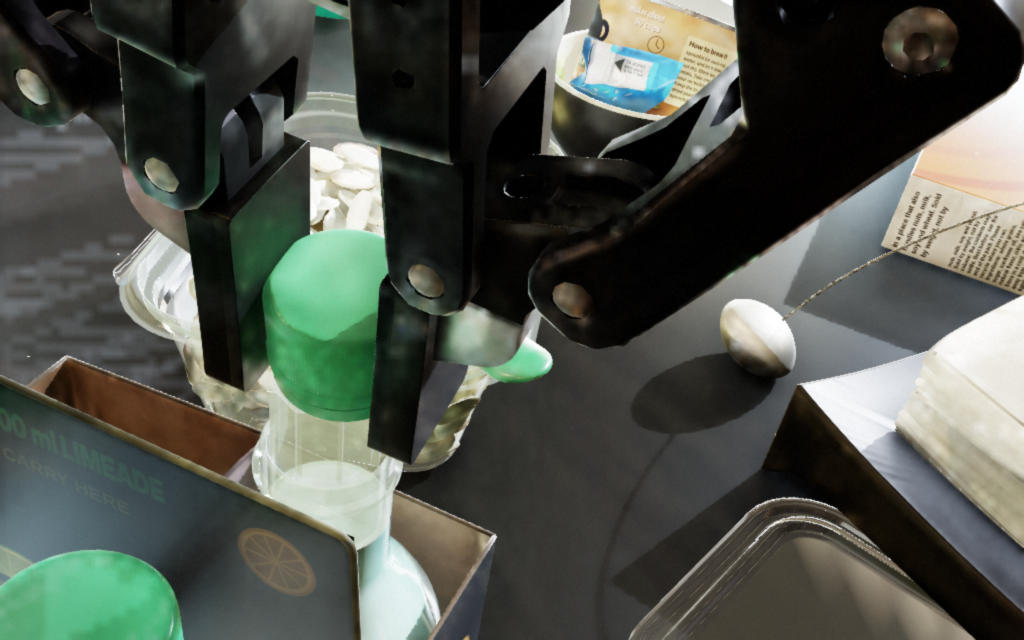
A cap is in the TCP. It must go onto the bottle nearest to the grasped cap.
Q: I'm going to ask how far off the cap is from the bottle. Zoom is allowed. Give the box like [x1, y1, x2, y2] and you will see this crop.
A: [230, 220, 480, 470]
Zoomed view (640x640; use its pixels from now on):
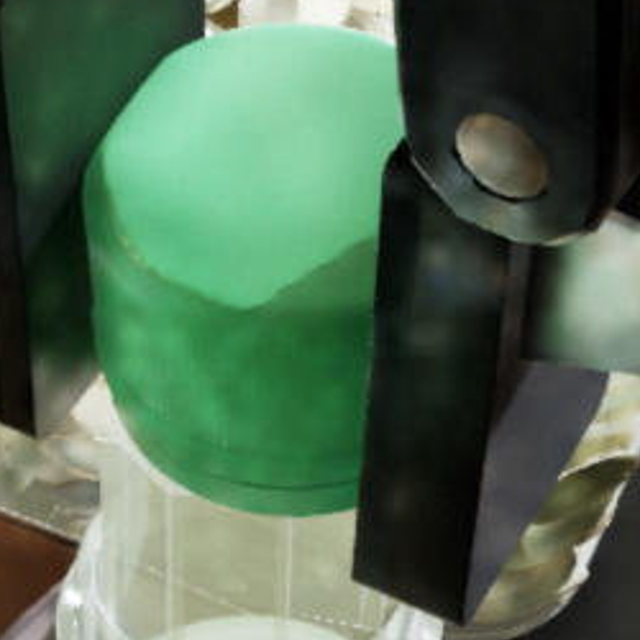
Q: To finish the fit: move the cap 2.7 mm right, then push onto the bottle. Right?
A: No. That move goes the wrong way. Swing the cap's upper end 2° right and 14° away from the camera, pivoting on its bottom. Move the cap 2.7 mm left. Then guide it straight on.
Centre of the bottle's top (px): (256, 403)
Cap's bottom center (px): (300, 358)
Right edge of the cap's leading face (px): (489, 358)
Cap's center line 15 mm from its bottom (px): (295, 214)
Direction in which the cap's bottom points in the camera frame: [-0.11, 0.61, 0.78]
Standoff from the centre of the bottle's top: 3.8 mm
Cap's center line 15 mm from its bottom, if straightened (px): (307, 172)
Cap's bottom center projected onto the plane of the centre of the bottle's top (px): (298, 402)
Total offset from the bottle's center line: 2.7 mm
